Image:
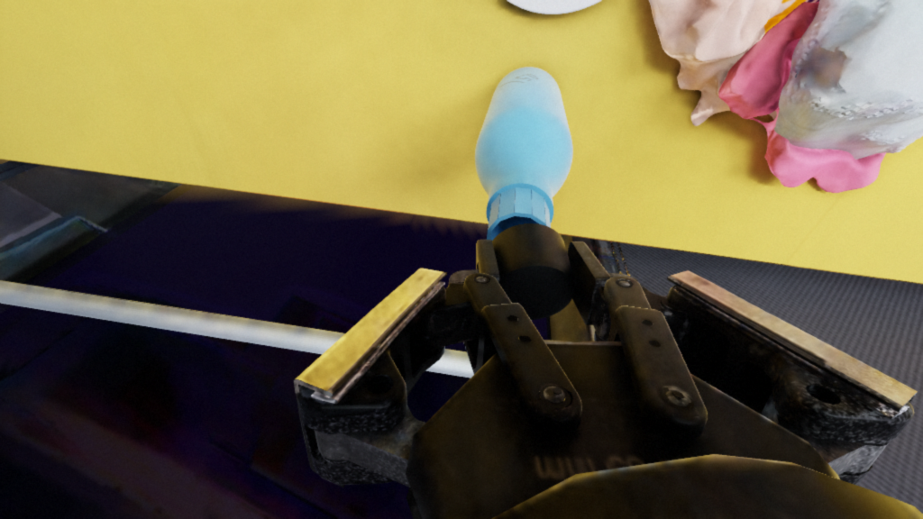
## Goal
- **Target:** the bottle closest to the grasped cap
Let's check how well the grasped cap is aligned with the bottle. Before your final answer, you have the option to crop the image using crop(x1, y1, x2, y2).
crop(440, 180, 590, 330)
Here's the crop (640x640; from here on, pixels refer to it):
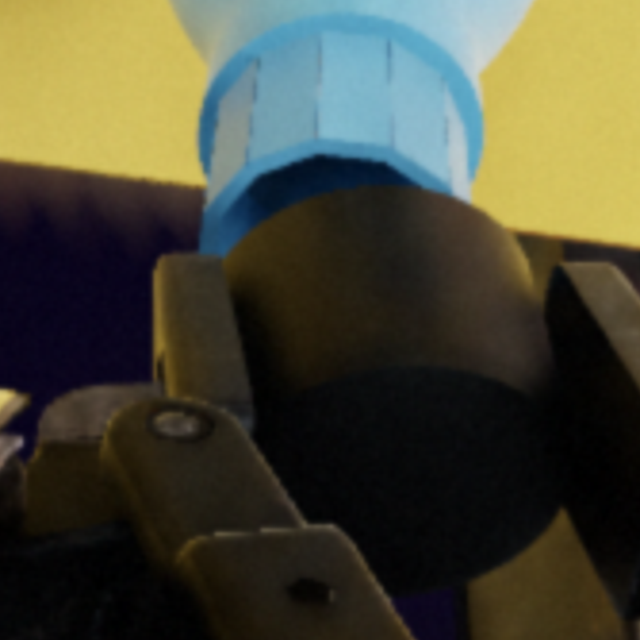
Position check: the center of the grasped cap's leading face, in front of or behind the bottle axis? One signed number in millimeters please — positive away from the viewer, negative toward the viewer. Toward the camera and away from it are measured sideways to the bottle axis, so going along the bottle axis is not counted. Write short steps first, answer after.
Leading end at [365, 314], bottle at [333, 258]
Gap along the axis ≈ 5.4 mm
Pushed straight on, it lands at [365, 285]
Its miss has a component of 27.6 px away from the viewer
Scale that way ≈ 7.0 px/mm
Offset = 27.6 / 7.0 = 3.9 mm
So: 3.9
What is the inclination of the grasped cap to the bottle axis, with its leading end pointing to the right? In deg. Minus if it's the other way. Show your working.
Leading end at [365, 314]
20 mm back along its center line: [387, 443]
If it were straight, that would be at [365, 430]
The difference has a component of 22.8 px to the right
At about 9.7 px/mm, that's 22.8 / 9.7 = 2.4 mm
Its tail end leans asin(2.4 / 20) = 7° that way, so its leading end points to the left
So: -7
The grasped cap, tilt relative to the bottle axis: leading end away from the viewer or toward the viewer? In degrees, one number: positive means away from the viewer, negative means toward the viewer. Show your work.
Leading end at [365, 314]
20 mm back along its center line: [387, 443]
If it were straight, that would be at [365, 430]
The difference has a component of 13.6 px away from the viewer
At about 7.17 px/mm, that's 13.6 / 7.17 = 1.9 mm
Its tail end leans asin(1.9 / 20) = 5° that way, so its leading end points toward the viewer
So: -5
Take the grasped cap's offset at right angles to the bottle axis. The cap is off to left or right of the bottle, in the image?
Right
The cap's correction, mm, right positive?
-3.8 mm
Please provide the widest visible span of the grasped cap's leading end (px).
333 px
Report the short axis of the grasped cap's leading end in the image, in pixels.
237 px
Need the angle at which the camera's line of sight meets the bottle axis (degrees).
35°
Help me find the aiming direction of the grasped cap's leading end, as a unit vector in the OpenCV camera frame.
[0.01, -0.69, 0.73]
